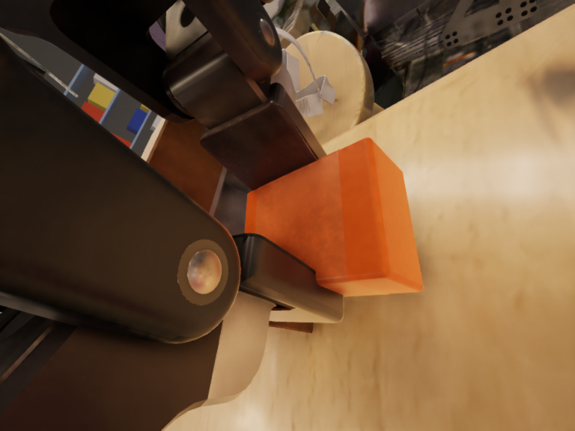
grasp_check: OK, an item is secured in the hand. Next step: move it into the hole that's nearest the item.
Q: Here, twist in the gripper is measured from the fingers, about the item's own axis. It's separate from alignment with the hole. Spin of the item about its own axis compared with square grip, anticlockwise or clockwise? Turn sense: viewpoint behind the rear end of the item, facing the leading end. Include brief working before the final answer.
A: Across its leading end, its midline runs from [265, 297] to [269, 201]
Square in the fingers, that would run from [259, 296] to [274, 203]
So it's rolled about 8° anticlockwise
Answer: anticlockwise
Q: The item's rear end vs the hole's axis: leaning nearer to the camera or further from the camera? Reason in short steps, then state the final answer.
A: Leading end at [267, 245]
30 mm back along its center line: [363, 222]
If it were straight, that would be at [357, 225]
The difference has a component of 7.6 px further from the camera
At about 2.47 px/mm, that's 7.6 / 2.47 = 3.1 mm
Its rear end leans asin(3.1 / 30) = 6° that way, so its leading end points nearer to the camera
Answer: further
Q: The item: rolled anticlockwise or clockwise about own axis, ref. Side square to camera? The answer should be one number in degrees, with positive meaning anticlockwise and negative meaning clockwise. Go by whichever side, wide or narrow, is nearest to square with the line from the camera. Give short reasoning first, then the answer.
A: Across its leading end, its midline runs from [265, 297] to [269, 201]
Square to the camera, that would run from [278, 294] to [257, 198]
So it's rolled about 21° clockwise
Answer: -21
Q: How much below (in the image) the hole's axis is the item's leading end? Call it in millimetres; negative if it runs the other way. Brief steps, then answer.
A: Leading end at [267, 245], hole at [248, 218]
Gap along the axis ≈ 7.1 mm
Pushed straight in, it lands at [253, 248]
Its miss has a component of 31.1 px toward the bottom of the picture
Scale that way ≈ 3.19 px/mm
Offset = 31.1 / 3.19 = 9.7 mm
Answer: 9.7
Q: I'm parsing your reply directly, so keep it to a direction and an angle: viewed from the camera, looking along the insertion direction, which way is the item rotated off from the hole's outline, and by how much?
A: counterclockwise 7°
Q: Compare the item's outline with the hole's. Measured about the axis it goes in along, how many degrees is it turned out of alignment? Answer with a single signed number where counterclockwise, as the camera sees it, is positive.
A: +7 degrees
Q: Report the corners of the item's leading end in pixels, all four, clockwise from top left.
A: [246, 190], [290, 210], [288, 299], [237, 294]
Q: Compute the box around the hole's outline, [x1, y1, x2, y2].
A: [201, 159, 282, 277]
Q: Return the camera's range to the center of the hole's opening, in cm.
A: 8.0 cm
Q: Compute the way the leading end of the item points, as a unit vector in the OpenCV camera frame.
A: [-0.74, 0.24, 0.63]
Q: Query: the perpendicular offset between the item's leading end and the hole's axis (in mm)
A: 9.9 mm
